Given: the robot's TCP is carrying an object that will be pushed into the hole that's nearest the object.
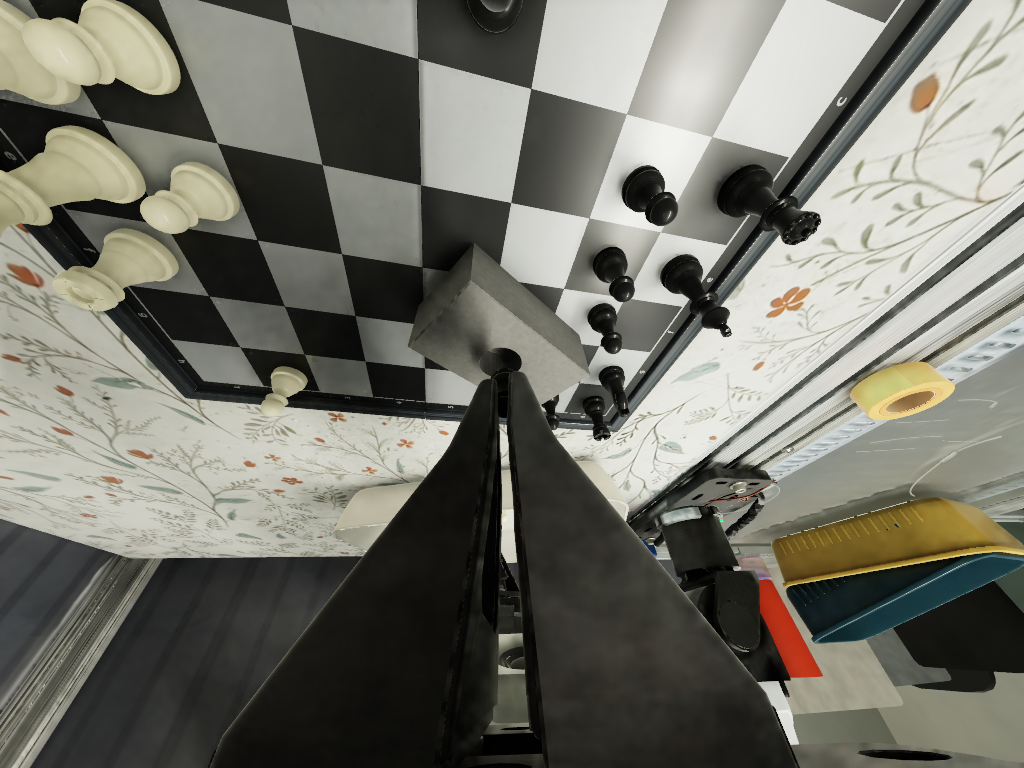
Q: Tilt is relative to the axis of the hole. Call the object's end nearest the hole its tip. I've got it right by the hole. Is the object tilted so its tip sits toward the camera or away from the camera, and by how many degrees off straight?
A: Tip away from the camera, 28°
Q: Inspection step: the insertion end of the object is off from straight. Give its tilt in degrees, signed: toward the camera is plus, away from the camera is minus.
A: -28°
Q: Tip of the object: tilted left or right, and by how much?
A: Right by 2°
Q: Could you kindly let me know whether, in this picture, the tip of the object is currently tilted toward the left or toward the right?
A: The tip is tilted toward the right.
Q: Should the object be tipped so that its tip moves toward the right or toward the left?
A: Its tip should move toward the left.
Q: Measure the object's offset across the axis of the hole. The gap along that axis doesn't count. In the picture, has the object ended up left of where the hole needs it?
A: No
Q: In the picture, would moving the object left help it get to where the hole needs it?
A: Yes
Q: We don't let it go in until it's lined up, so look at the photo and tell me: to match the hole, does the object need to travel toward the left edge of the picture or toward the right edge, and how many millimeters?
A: Toward the left edge, 1.9 mm
